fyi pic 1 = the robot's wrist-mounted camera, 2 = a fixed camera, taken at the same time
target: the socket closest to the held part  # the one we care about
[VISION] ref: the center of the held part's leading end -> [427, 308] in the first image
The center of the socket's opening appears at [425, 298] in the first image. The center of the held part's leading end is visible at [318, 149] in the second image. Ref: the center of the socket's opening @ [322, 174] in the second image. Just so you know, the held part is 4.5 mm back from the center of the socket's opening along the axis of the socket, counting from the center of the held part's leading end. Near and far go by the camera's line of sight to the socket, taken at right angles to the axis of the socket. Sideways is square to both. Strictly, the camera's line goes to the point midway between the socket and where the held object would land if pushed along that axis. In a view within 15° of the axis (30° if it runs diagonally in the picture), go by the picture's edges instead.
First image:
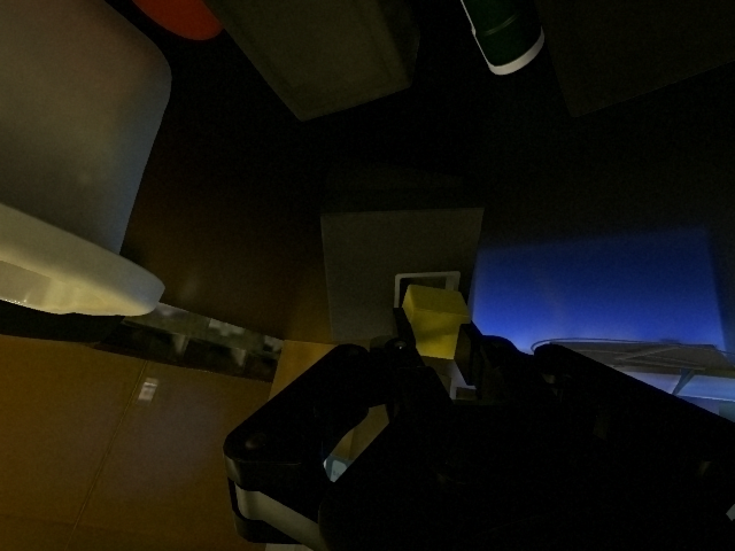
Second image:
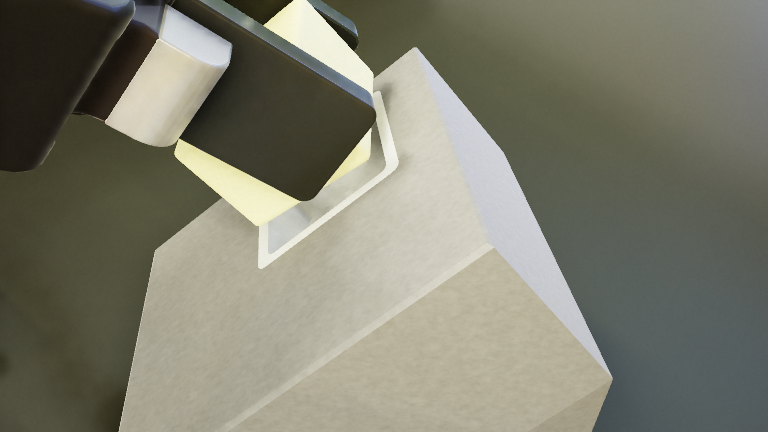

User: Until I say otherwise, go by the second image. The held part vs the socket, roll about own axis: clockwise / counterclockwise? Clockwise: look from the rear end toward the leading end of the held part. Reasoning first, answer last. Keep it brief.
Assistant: Across its leading end, its midline runs from [266, 183] to [374, 113]
Matched to the socket, that would run from [265, 191] to [374, 106]
So it's rolled about 11° clockwise
Final answer: clockwise
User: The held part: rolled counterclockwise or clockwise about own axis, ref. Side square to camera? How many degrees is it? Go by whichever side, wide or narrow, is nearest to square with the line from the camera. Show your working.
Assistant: Across its leading end, its midline runs from [266, 183] to [374, 113]
Square to the camera, that would run from [269, 201] to [368, 98]
So it's rolled about 29° clockwise
Final answer: clockwise, 29 deg
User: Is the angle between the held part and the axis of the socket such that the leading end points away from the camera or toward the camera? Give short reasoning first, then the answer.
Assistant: Leading end at [318, 149]
10 mm back along its center line: [283, 115]
If it were straight, that would be at [283, 113]
The difference has a component of 0.9 px toward the camera
At about 1.77 px/mm, that's 0.9 / 1.77 = 0.5 mm
Its rear end leans asin(0.5 / 10) = 3° that way, so its leading end points away from the camera
Final answer: away
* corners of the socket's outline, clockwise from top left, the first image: [400, 277], [455, 275], [449, 318], [398, 320]
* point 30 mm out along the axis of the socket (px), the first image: [440, 337]
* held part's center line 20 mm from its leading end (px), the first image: [434, 333]
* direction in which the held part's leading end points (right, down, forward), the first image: [-0.01, -0.51, 0.86]
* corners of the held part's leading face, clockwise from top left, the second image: [273, 141], [376, 72], [373, 160], [257, 231]
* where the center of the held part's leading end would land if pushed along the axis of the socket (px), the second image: [333, 165]
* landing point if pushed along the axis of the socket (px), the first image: [425, 303]
